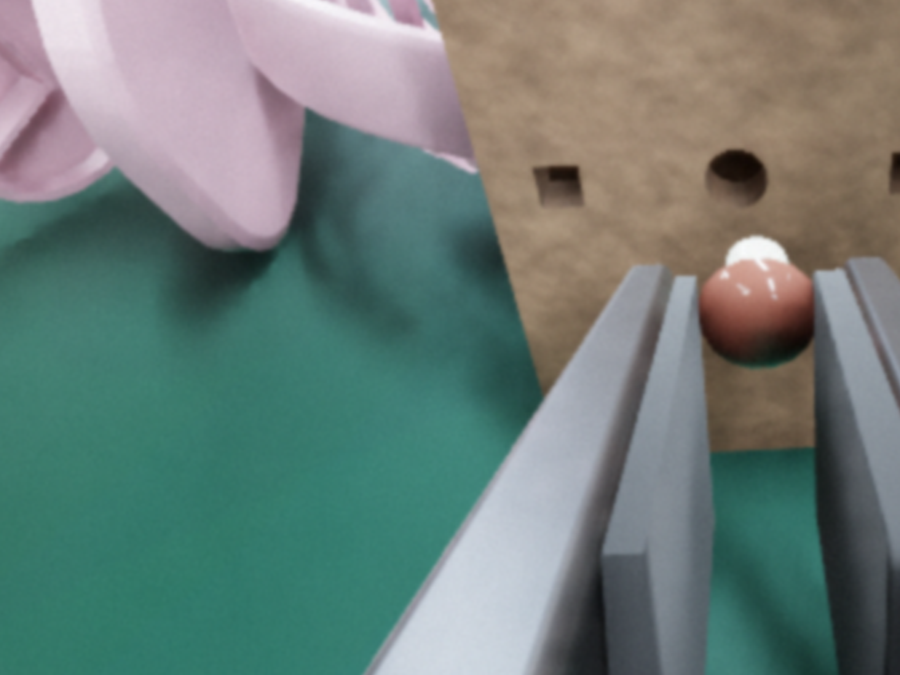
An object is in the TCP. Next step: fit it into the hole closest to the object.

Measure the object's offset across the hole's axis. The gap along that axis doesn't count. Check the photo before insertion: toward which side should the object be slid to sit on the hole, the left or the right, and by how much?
The left, 2.1 mm
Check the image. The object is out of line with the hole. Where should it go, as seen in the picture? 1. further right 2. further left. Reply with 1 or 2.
2
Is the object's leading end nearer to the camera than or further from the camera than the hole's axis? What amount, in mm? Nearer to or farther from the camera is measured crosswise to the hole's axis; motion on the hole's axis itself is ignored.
0.0 mm
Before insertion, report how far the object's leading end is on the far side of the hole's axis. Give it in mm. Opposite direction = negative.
0.0
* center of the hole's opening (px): [736, 180]
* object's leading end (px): [756, 265]
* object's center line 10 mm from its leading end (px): [759, 318]
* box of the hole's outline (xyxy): [705, 150, 767, 209]
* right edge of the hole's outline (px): [767, 179]
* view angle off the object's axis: 31.0 degrees
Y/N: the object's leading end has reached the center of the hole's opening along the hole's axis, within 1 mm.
no
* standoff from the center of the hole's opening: 19.6 mm
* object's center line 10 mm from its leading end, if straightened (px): [759, 319]
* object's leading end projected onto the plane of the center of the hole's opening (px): [753, 180]
